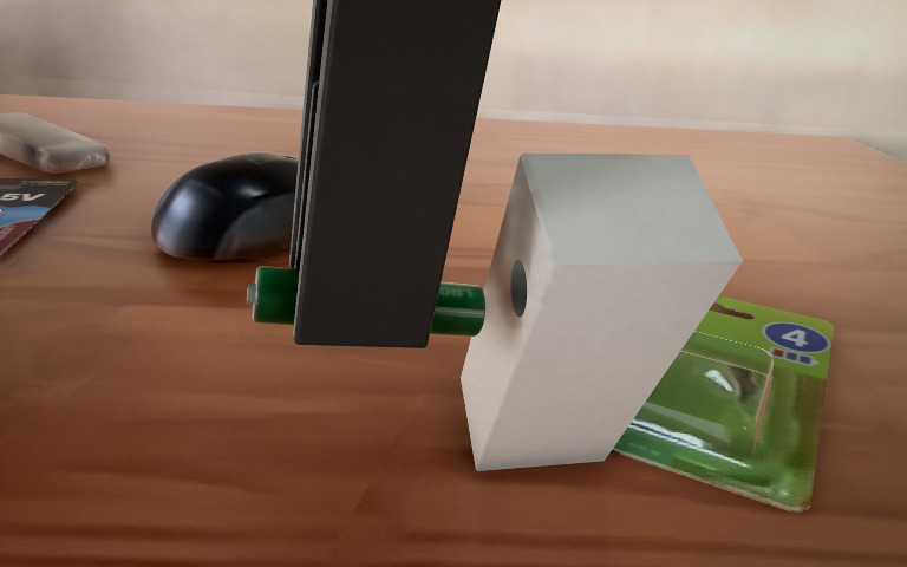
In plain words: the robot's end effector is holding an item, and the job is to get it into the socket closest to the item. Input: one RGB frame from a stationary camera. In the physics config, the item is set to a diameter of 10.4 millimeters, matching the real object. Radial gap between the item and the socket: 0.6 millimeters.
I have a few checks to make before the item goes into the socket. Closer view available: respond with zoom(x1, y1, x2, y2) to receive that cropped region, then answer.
zoom(390, 190, 580, 380)
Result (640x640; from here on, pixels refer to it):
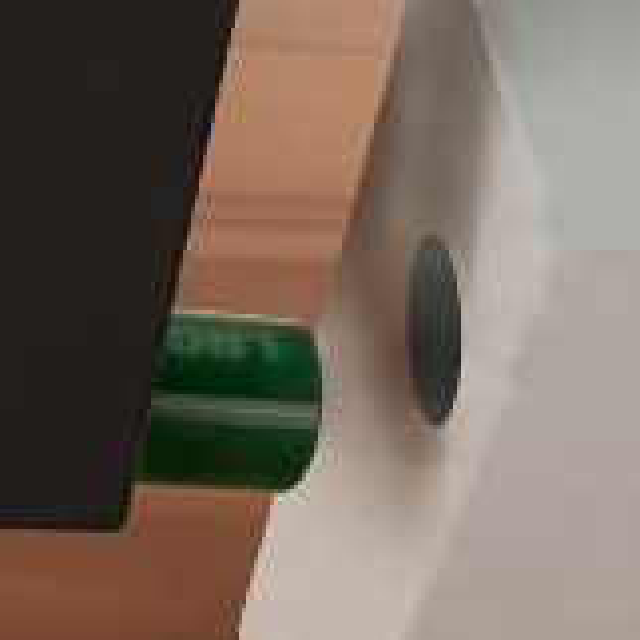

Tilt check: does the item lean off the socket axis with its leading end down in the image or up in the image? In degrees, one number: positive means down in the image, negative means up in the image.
6.2

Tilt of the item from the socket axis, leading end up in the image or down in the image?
Down

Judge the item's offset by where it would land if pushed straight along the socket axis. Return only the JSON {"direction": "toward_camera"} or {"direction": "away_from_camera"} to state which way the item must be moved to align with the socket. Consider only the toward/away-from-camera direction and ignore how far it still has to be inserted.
{"direction": "toward_camera"}

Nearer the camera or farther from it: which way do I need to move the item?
Nearer the camera.

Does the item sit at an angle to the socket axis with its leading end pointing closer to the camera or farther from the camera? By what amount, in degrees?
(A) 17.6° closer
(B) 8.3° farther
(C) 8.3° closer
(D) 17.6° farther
B

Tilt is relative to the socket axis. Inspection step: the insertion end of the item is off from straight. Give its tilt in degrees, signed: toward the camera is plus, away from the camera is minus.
-8.3°

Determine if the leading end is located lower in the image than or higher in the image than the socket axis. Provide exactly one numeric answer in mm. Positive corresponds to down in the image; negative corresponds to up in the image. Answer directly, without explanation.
4.3

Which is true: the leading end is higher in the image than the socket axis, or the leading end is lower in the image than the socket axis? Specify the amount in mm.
4.3 mm lower

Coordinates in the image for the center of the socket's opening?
(433, 330)

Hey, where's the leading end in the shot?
(295, 406)

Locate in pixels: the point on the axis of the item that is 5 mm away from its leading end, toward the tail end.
(216, 400)

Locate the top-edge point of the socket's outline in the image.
(430, 232)

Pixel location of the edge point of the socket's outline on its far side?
(407, 332)

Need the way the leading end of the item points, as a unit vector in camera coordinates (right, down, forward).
[0.94, 0.08, 0.32]

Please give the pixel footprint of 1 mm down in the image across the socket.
16.9

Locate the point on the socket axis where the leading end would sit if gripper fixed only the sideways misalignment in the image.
(302, 334)

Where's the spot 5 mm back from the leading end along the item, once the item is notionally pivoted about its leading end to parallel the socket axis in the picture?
(212, 409)

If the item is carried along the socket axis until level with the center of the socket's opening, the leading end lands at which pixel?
(423, 402)

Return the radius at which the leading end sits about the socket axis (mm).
5.0
